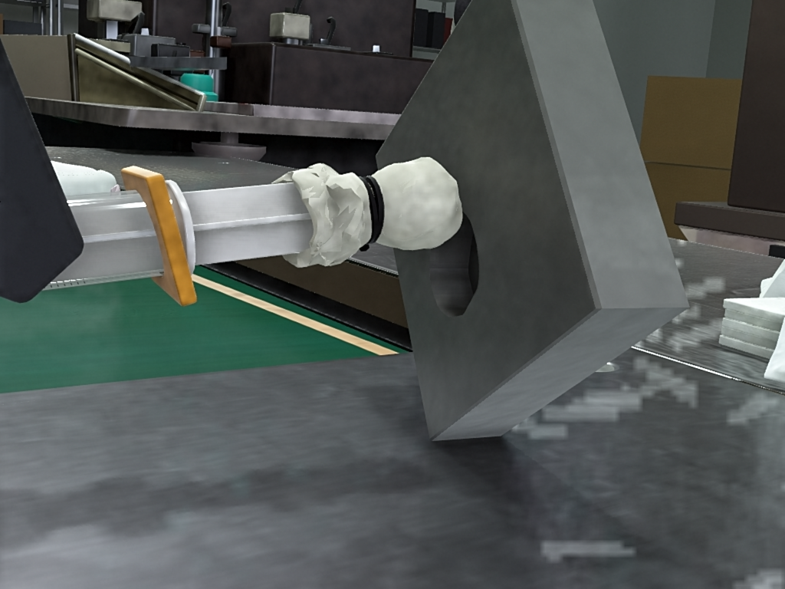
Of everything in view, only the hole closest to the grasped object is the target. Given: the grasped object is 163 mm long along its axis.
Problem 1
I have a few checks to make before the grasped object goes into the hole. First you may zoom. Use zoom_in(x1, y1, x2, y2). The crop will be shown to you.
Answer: zoom_in(200, 20, 660, 480)
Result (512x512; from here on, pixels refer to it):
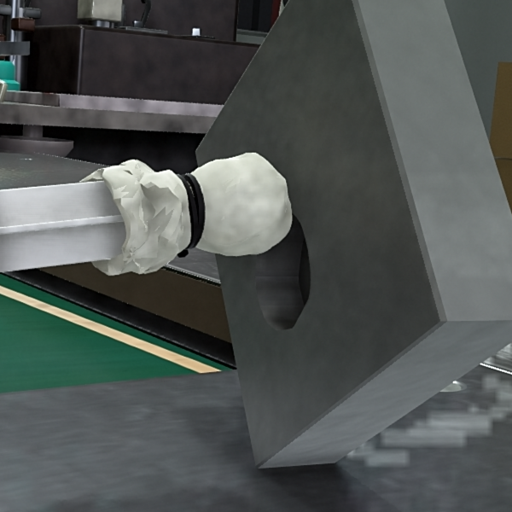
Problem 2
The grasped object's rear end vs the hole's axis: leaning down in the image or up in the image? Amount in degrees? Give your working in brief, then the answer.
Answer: Leading end at (281, 202)
50 mm back along its center line: (25, 230)
If it were straight, that would be at (21, 194)
The difference has a component of 35.8 px down in the image
At about 5.85 px/mm, that's 35.8 / 5.85 = 6.1 mm
Its rear end leans asin(6.1 / 50) = 7° that way, so its leading end points up in the image
=> 7 degrees down
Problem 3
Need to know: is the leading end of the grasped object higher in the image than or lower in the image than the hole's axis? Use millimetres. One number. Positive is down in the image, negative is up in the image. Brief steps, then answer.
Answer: Leading end at (281, 202), hole at (281, 271)
Gap along the axis ≈ 5.4 mm
Pushed straight in, it lands at (306, 203)
Its miss has a component of 68.1 px up in the image
Scale that way ≈ 5.1 px/mm
Offset = 68.1 / 5.1 = 13.4 mm
=> -13.4
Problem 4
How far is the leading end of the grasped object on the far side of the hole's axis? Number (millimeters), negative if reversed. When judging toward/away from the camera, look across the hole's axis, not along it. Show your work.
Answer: Leading end at (281, 202), hole at (281, 271)
Gap along the axis ≈ 5.4 mm
Pushed straight in, it lands at (306, 203)
Its miss has a component of 23.9 px closer to the camera
Scale that way ≈ 2.32 px/mm
Offset = 23.9 / 2.32 = 10.3 mm
=> -10.3
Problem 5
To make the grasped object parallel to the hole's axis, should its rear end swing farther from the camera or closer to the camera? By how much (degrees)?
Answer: 2 degrees farther
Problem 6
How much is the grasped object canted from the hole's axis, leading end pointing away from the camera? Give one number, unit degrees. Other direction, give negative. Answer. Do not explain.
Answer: +2
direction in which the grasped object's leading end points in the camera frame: [0.90, -0.13, 0.41]
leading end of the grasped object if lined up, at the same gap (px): (257, 271)
